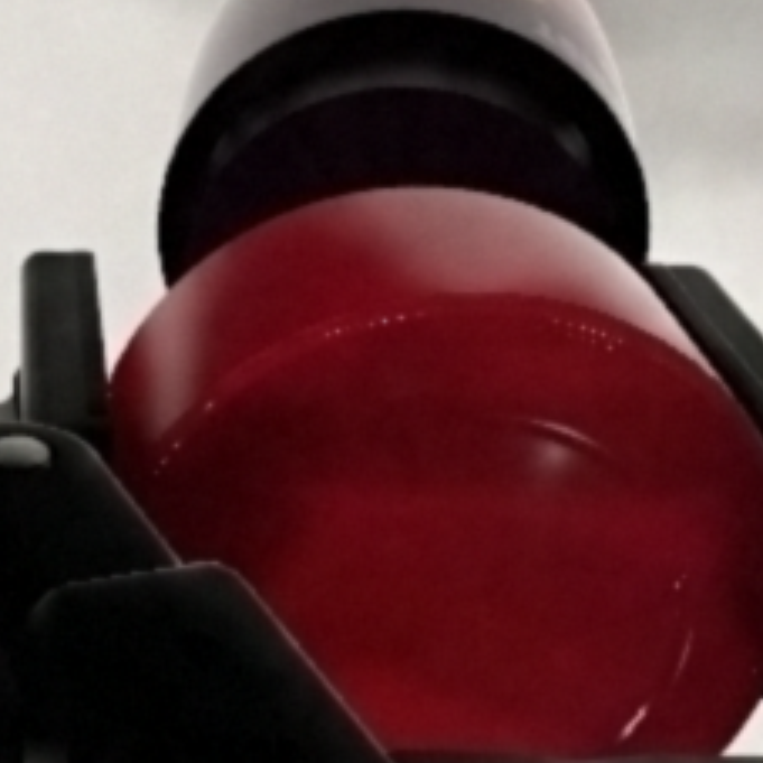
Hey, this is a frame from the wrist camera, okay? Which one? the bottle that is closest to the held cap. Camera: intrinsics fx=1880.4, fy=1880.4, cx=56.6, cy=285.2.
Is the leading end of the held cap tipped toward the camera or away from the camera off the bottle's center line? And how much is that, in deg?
3° away

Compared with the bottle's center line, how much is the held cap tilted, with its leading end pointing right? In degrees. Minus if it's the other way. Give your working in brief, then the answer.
Leading end at (394, 472)
20 mm back along its center line: (443, 609)
If it were straight, that would be at (393, 621)
The difference has a component of 49.6 px right
At about 14.25 px/mm, that's 49.6 / 14.25 = 3.5 mm
Its back end leans asin(3.5 / 20) = 10° that way, so its leading end points left
So: -10
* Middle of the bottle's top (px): (398, 291)
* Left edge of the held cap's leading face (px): (88, 492)
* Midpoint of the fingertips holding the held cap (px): (349, 343)
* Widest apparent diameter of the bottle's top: 445 px
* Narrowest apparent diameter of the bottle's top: 388 px
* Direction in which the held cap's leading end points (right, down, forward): [-0.01, -0.40, 0.92]
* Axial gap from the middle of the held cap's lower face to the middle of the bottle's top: 32.1 mm
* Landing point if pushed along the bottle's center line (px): (394, 293)
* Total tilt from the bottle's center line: 10°
